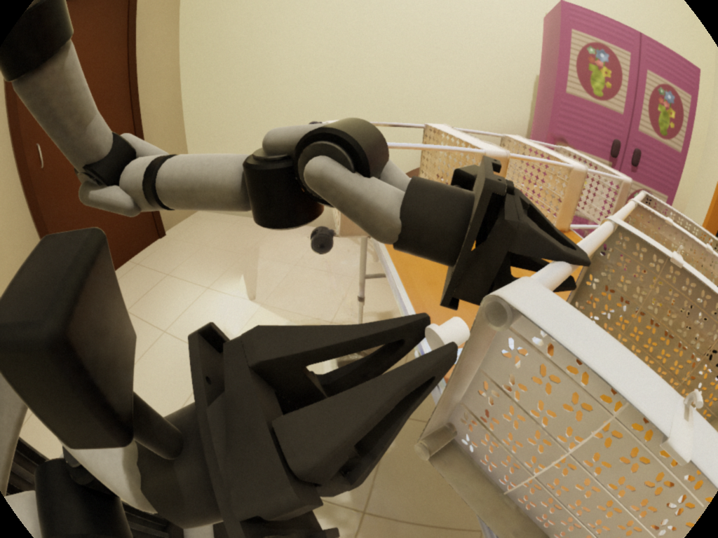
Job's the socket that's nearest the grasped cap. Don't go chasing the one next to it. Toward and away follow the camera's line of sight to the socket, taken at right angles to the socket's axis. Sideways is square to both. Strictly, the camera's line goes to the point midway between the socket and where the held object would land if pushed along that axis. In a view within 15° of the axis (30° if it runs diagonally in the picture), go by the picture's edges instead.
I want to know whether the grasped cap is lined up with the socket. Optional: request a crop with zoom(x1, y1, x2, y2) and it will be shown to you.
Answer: zoom(410, 250, 530, 370)
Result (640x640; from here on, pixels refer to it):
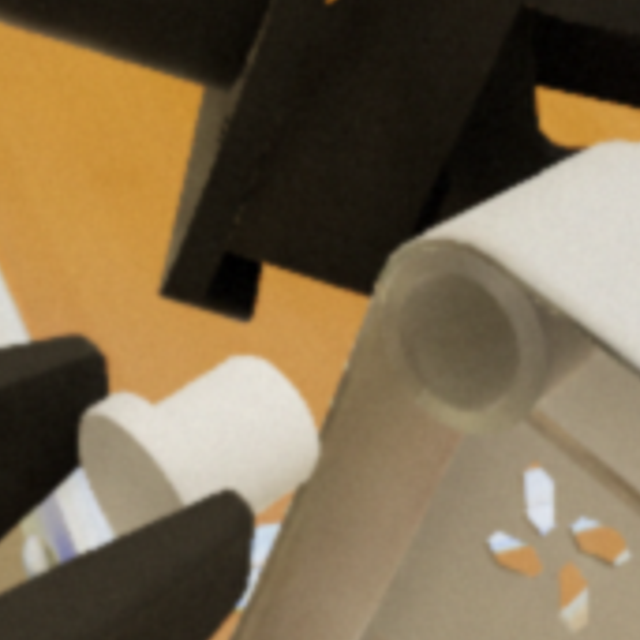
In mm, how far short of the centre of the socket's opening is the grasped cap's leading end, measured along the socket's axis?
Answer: 16 mm
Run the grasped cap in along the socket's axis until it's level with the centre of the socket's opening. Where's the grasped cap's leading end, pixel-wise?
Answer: [385, 345]
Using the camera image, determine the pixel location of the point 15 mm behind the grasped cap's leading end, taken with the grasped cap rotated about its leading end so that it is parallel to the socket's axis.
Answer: [158, 483]
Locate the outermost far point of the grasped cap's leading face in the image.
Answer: [249, 430]
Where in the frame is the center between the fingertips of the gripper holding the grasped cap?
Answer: [172, 456]
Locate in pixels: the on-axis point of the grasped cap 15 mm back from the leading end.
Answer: [144, 500]
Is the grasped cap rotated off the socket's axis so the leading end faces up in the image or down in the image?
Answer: up
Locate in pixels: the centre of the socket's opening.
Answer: [458, 342]
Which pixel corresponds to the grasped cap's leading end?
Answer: [275, 413]
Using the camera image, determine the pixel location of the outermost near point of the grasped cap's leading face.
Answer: [304, 396]
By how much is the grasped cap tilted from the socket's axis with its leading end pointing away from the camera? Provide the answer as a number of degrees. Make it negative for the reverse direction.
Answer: -14.2
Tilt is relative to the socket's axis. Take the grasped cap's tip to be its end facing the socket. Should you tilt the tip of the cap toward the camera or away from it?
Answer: away
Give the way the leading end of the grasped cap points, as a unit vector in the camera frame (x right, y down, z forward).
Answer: [0.87, -0.42, 0.25]
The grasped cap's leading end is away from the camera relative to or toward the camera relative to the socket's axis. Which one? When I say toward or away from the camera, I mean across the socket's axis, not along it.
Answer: away
